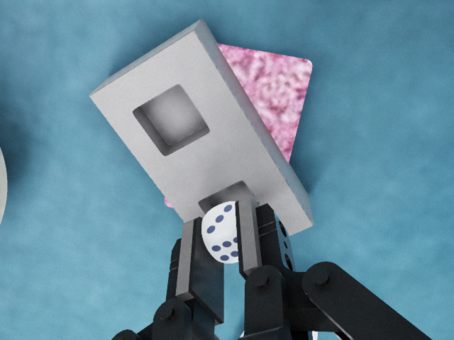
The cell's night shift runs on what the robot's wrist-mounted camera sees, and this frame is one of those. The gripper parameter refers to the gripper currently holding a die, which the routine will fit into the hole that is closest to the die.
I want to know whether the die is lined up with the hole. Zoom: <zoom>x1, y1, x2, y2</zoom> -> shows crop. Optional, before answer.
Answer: <zoom>170, 130, 300, 260</zoom>
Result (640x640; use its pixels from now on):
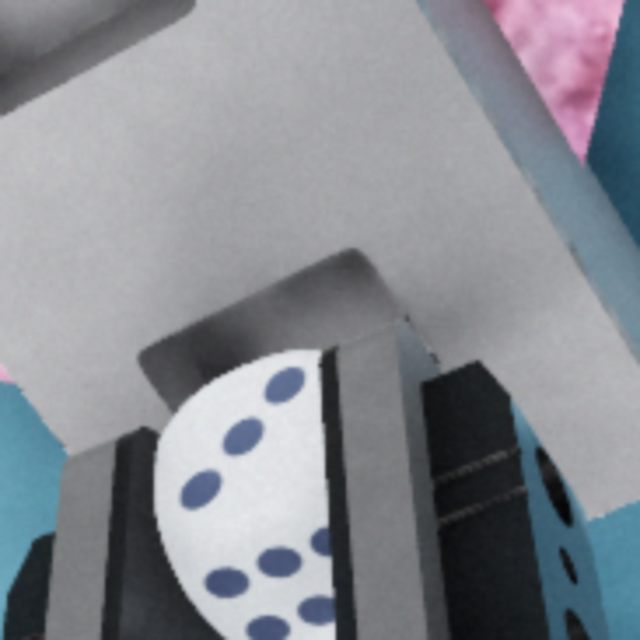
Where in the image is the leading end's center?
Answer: (291, 425)
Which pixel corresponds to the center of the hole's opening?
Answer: (311, 398)
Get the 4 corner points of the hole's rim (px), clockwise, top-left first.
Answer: (129, 354), (359, 240), (491, 441), (266, 544)
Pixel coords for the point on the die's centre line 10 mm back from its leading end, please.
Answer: (297, 512)
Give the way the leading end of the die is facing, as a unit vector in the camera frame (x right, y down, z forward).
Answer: [-0.04, -0.62, 0.79]
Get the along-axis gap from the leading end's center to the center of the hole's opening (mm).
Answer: 8.7 mm
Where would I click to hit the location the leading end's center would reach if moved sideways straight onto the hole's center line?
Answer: (305, 453)
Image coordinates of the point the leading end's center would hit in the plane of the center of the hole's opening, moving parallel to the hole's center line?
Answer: (297, 371)
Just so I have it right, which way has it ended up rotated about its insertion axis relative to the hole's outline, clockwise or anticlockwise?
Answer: Clockwise
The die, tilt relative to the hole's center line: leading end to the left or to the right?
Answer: left
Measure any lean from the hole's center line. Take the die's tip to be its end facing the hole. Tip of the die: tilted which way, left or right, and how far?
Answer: 7° to the left
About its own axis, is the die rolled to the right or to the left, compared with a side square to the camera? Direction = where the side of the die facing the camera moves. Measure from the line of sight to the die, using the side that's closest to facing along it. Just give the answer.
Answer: left
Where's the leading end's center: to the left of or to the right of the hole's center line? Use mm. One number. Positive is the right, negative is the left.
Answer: -1.4
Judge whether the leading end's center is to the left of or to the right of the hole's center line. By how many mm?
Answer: left, 1.4 mm
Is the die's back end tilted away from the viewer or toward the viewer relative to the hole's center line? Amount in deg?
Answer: away, 10°
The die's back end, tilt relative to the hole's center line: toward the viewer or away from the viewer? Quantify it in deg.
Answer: away, 10°
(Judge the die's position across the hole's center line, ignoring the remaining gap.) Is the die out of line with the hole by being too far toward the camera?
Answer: Yes
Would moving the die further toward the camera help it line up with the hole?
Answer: No
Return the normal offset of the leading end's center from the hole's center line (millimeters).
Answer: 3.0 mm
